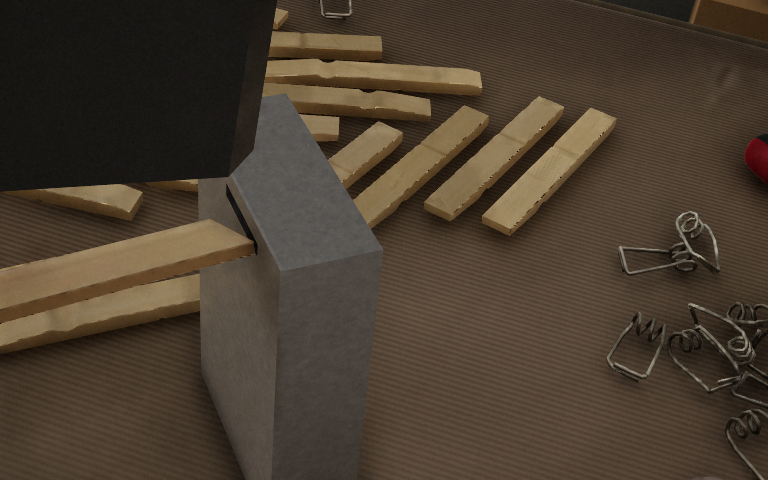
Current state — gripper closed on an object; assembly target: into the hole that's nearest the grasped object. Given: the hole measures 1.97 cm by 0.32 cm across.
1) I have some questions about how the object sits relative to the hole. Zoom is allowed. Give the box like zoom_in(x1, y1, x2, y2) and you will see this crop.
zoom_in(0, 10, 470, 480)
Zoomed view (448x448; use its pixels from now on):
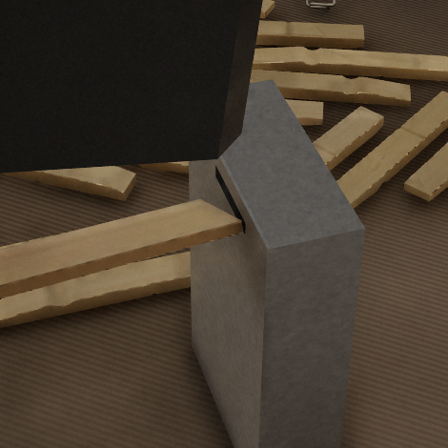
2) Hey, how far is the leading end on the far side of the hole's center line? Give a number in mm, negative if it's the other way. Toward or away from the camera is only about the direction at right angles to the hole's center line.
-2.5
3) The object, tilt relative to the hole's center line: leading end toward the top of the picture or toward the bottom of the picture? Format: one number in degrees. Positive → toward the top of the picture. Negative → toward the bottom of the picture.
3
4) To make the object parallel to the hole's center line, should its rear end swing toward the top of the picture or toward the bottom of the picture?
up
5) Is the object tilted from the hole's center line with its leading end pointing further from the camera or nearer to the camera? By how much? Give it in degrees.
10 deg further
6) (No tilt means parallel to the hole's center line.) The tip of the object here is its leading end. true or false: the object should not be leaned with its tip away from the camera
true
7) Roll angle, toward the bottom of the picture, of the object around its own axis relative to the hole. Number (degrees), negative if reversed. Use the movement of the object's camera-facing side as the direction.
-23
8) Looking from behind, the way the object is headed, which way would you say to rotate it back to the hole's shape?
Clockwise.
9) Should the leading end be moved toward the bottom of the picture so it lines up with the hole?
no
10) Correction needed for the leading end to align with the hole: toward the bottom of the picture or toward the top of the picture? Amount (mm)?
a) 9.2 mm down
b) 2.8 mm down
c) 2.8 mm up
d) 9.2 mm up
c
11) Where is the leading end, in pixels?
(220, 215)
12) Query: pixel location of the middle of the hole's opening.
(230, 199)
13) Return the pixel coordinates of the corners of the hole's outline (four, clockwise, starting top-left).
(215, 164), (245, 223), (245, 235), (215, 176)
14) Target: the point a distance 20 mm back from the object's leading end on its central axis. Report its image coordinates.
(128, 239)
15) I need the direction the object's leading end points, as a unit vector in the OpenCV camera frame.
[0.83, -0.24, 0.51]
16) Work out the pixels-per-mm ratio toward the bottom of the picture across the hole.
4.9
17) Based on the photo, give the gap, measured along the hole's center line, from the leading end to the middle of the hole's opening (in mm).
3.1
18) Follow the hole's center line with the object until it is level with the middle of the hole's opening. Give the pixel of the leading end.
(235, 212)
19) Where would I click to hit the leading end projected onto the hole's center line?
(215, 202)
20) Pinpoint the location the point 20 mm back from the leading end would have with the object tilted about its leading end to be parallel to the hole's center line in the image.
(122, 234)
